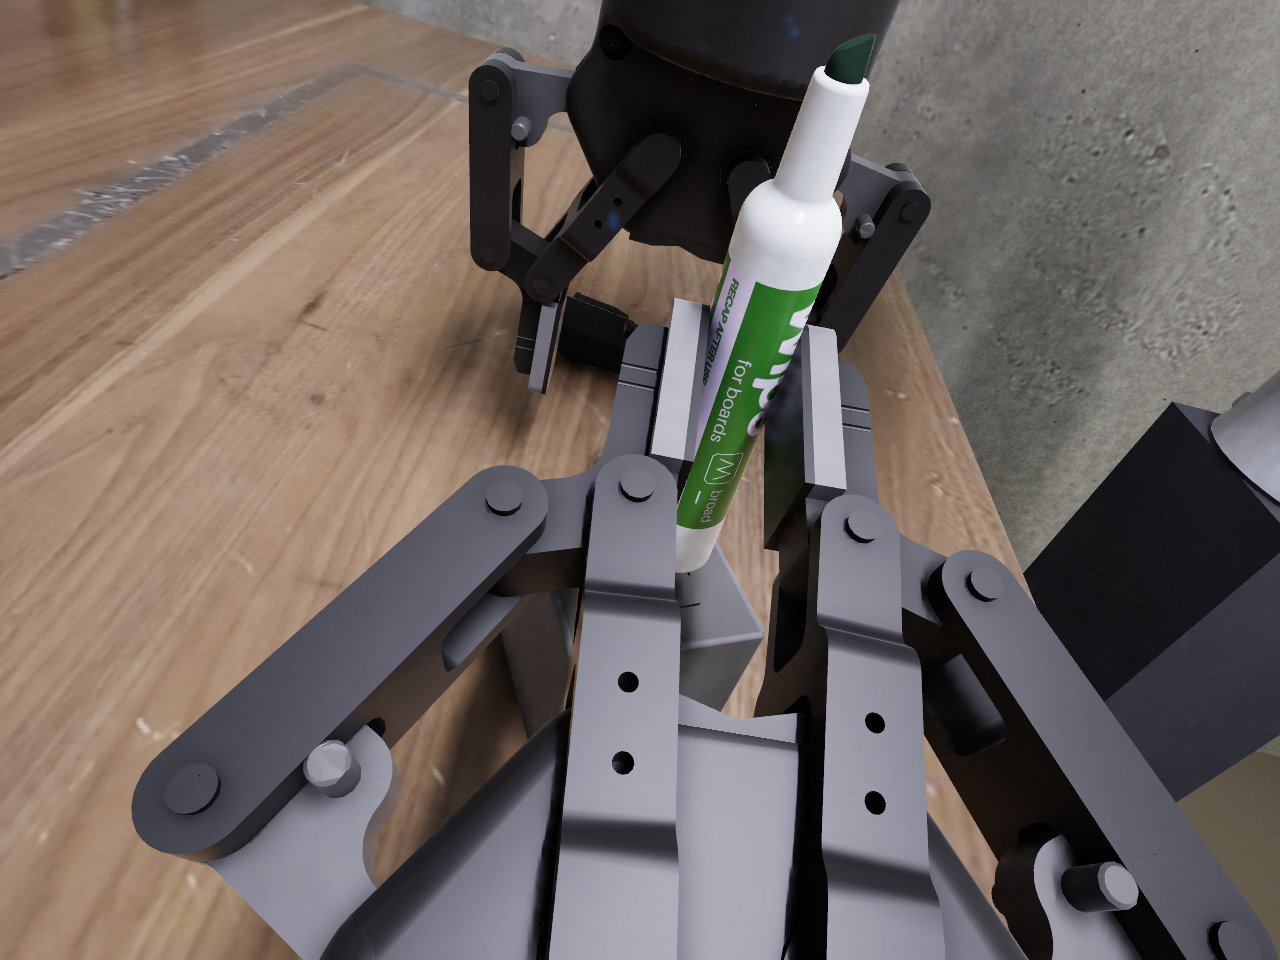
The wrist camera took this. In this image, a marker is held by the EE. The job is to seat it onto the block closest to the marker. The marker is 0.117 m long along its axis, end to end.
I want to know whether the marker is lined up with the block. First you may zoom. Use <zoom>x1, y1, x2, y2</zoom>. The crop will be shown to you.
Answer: <zoom>350, 300, 910, 860</zoom>
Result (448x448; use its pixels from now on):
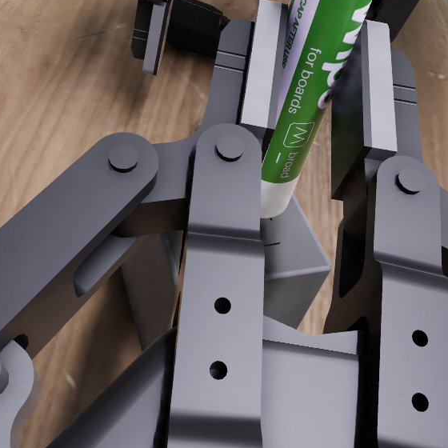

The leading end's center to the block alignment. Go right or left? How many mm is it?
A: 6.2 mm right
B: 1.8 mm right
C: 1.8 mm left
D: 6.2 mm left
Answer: D

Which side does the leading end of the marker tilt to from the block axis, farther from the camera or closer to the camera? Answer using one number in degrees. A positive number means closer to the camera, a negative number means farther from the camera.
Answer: -10

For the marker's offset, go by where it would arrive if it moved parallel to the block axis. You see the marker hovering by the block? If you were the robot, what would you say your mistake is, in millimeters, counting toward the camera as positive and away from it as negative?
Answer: +4.1 mm

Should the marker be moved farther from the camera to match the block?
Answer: Yes

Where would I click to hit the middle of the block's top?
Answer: [232, 214]

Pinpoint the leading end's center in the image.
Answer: [260, 194]

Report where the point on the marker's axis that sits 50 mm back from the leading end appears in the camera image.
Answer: [301, 79]

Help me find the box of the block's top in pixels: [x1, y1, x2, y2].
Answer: [137, 155, 334, 293]

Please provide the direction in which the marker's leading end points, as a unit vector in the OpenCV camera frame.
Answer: [-0.17, 0.63, 0.76]

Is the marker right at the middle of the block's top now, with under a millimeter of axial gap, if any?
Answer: No

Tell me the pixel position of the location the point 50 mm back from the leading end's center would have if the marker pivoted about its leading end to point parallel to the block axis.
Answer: [312, 62]

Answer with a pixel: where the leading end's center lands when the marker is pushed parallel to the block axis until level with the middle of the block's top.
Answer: [246, 229]
